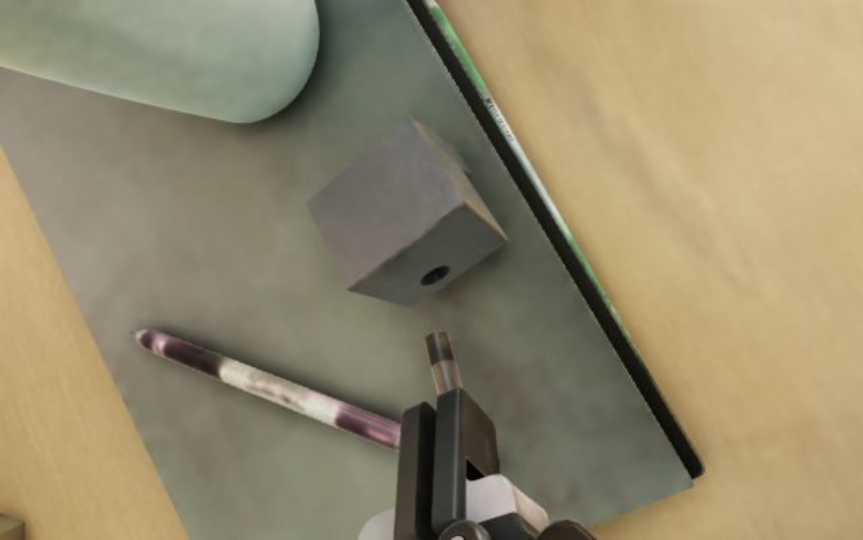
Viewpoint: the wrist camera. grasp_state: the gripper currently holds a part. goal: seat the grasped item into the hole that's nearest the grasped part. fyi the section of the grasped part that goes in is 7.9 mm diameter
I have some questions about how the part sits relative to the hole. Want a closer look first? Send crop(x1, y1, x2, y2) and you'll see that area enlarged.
crop(330, 230, 500, 400)
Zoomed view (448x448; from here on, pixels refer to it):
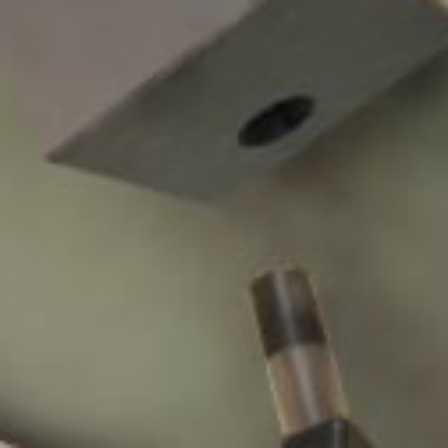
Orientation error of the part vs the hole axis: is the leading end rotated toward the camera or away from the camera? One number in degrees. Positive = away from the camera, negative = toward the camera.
+6
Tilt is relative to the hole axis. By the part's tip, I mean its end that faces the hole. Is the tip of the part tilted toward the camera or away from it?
away
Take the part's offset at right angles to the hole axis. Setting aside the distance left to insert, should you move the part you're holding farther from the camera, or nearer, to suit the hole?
Nearer
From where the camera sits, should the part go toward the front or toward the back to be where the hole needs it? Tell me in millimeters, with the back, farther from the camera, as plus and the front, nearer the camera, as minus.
-6.0 mm
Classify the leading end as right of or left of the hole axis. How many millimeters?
Left, 9.1 mm
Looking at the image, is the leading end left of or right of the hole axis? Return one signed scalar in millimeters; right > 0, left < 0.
-9.1
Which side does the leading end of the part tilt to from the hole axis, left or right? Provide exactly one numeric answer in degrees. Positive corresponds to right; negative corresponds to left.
+12
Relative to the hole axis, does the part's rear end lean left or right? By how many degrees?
Left, 12°
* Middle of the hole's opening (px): (276, 122)
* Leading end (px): (277, 276)
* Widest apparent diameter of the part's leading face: 66 px
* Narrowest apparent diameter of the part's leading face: 24 px
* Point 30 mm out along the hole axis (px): (399, 336)
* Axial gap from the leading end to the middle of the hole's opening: 15.2 mm
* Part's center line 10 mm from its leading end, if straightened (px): (316, 348)
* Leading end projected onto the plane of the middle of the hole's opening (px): (221, 173)
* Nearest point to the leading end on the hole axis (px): (336, 226)
